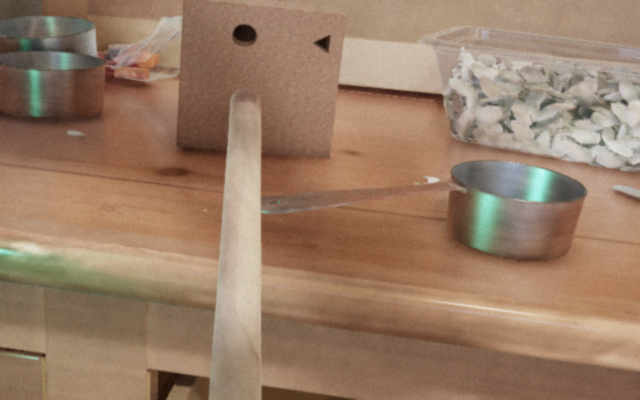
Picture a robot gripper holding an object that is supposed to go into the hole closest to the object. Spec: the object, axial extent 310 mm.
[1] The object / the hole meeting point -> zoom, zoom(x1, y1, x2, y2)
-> zoom(230, 0, 390, 160)
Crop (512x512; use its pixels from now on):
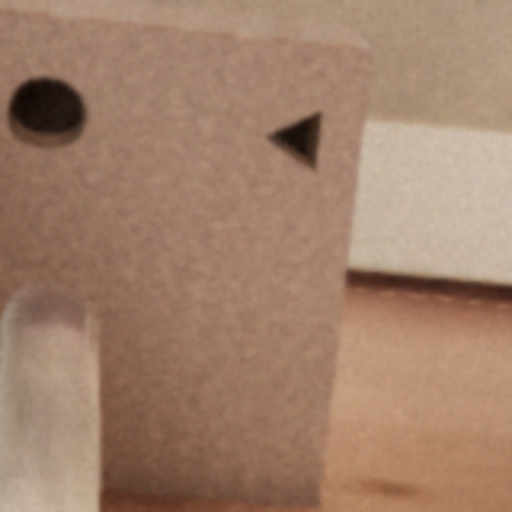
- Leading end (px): (49,314)
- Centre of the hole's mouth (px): (46,115)
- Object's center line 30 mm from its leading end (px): (45,444)
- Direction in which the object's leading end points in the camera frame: [-0.06, -0.59, 0.81]
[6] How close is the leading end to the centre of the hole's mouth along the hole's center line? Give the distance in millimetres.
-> Can't tell exactly from nearly end-on: probably 133 to 178 mm. A look from the side would settle it.
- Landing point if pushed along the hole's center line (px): (62,141)
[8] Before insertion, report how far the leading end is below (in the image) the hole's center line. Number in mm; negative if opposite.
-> +4.6
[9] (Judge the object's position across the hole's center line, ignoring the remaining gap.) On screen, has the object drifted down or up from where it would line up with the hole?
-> Down
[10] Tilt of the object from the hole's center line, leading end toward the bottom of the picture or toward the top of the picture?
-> Up
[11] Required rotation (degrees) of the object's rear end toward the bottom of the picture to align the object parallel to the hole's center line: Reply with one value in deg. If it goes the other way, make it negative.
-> -17
